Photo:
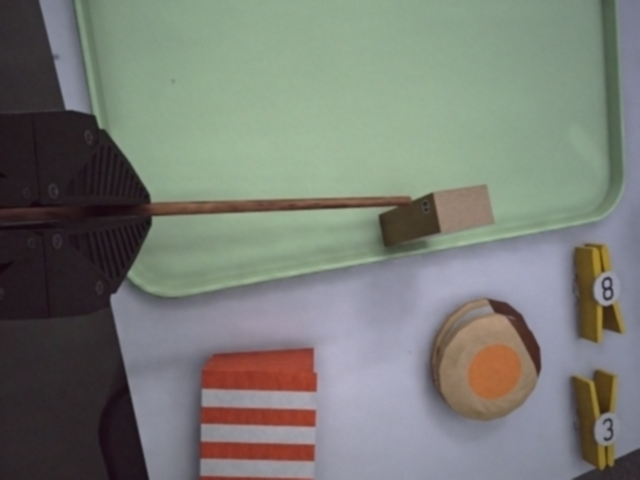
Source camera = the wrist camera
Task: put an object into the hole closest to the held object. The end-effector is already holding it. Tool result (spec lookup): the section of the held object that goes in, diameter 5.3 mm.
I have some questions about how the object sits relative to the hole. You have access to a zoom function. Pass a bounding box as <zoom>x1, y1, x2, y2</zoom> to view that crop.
<zoom>350, 140, 470, 260</zoom>
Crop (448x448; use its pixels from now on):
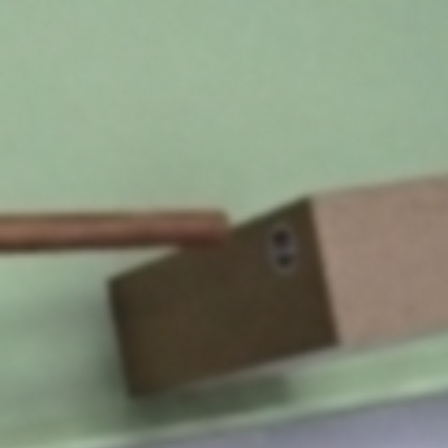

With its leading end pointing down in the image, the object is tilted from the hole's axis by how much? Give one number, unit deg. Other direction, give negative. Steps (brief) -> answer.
Leading end at (224, 227)
30 mm back along its center line: (25, 233)
If it were straight, that would be at (25, 256)
The difference has a component of 22.1 px up in the image
At about 7.48 px/mm, that's 22.1 / 7.48 = 3.0 mm
Its tail end leans asin(3.0 / 30) = 6° that way, so its leading end points down in the image
So: +6

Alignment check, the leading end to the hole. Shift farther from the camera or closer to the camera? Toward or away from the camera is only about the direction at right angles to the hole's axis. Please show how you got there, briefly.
Leading end at (224, 227), hole at (282, 248)
Gap along the axis ≈ 13.7 mm
Pushed straight in, it lands at (309, 214)
Its miss has a component of 31.5 px closer to the camera
Scale that way ≈ 3.66 px/mm
Offset = 31.5 / 3.66 = 8.6 mm
So: farther

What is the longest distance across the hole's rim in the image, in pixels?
42 px

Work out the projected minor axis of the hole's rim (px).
22 px

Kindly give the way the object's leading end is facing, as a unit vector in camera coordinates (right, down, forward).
[0.95, -0.06, 0.32]
